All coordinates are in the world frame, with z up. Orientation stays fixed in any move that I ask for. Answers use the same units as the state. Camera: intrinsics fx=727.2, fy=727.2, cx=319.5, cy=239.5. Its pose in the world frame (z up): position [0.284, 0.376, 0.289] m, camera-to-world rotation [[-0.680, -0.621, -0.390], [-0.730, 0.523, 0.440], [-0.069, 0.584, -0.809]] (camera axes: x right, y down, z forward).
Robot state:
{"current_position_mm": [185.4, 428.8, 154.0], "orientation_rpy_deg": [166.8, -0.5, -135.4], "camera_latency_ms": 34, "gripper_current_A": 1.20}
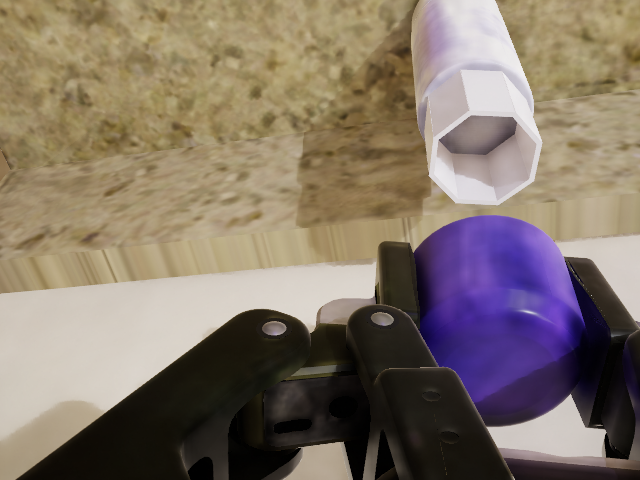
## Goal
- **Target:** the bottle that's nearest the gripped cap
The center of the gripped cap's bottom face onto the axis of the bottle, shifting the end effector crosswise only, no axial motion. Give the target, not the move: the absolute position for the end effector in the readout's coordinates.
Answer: [186.2, 421.3, 154.0]

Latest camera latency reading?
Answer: 34 ms

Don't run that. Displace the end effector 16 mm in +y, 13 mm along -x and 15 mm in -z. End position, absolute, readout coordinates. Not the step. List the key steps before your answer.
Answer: Now at [185.4, 428.8, 154.0]
Move by [-13.0, 16.0, -15.0]
x: 185.4 - 13.0 = 172.4
y: 428.8 + 16.0 = 444.8
z: 154.0 - 15.0 = 139.0
=> [172.4, 444.8, 139.0]
